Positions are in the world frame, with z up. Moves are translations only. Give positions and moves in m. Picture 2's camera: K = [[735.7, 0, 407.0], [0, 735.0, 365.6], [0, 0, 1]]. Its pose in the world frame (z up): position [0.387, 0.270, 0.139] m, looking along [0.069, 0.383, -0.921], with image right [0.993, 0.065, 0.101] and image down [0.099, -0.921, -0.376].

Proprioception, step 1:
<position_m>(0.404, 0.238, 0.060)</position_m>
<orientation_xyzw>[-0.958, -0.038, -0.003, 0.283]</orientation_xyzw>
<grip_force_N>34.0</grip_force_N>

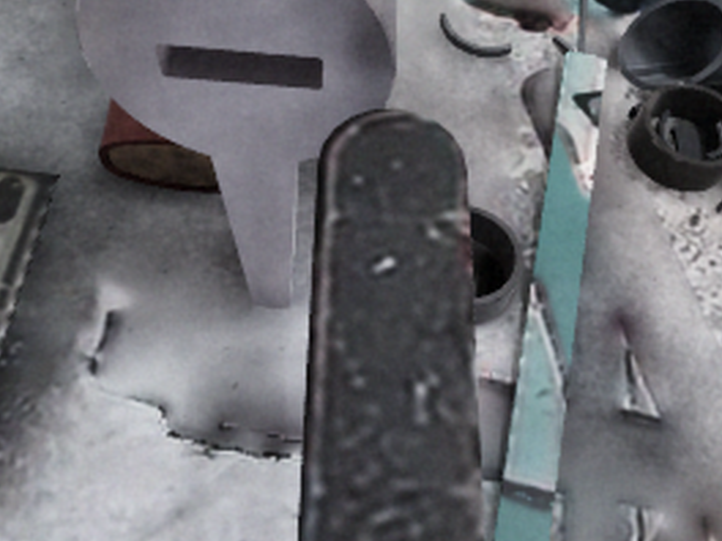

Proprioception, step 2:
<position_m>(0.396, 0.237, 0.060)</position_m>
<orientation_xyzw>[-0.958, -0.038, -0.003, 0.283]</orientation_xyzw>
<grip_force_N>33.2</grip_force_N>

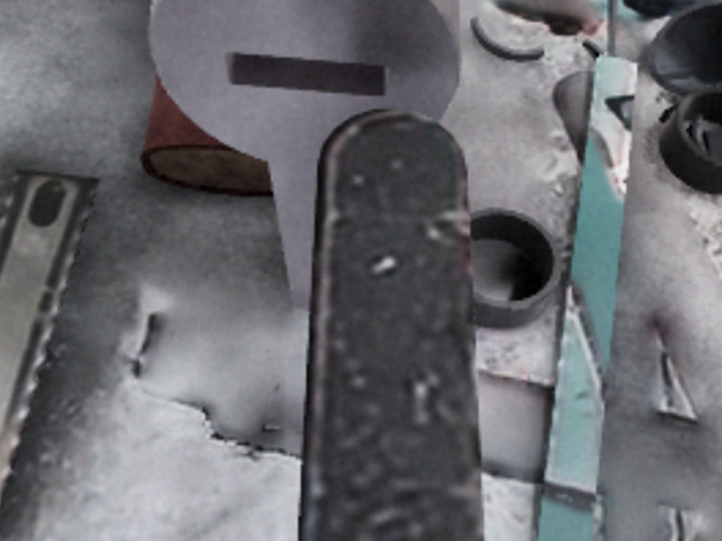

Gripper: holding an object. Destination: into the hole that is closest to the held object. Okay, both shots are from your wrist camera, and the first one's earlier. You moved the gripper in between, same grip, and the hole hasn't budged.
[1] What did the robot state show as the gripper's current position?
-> (0.396, 0.237, 0.060)
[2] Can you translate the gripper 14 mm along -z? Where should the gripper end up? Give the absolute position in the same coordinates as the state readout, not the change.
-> (0.396, 0.237, 0.046)
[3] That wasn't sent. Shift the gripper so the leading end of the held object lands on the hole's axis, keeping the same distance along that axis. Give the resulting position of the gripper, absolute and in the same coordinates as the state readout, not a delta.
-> (0.384, 0.236, 0.062)
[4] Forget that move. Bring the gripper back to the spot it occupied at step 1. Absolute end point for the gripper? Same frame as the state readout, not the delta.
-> (0.404, 0.238, 0.060)
